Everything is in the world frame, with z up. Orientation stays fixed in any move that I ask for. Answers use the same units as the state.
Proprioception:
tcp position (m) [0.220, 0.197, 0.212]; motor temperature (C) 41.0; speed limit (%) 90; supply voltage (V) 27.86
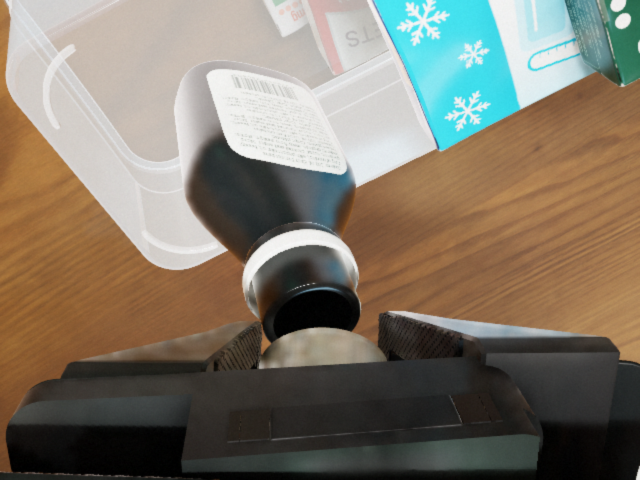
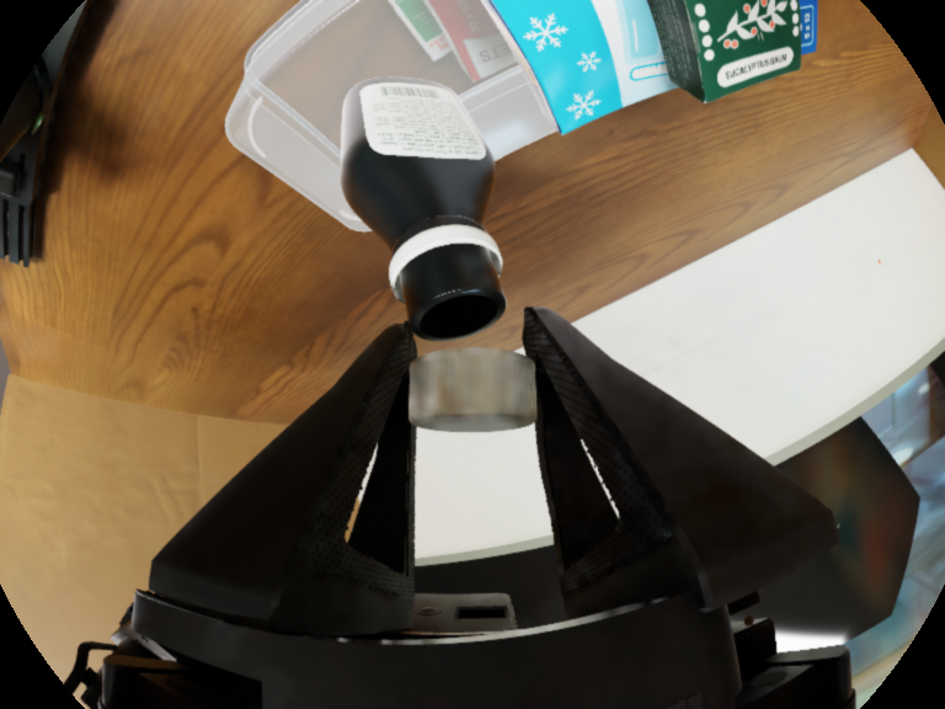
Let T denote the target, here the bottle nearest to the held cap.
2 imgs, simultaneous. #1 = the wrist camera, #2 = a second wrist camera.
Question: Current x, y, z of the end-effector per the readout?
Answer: [0.220, 0.197, 0.212]
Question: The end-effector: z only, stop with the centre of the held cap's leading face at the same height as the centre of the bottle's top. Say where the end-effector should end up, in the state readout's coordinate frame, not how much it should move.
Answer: [0.220, 0.197, 0.200]
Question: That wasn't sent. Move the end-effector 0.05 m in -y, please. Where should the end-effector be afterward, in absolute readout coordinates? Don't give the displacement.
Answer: [0.220, 0.147, 0.212]
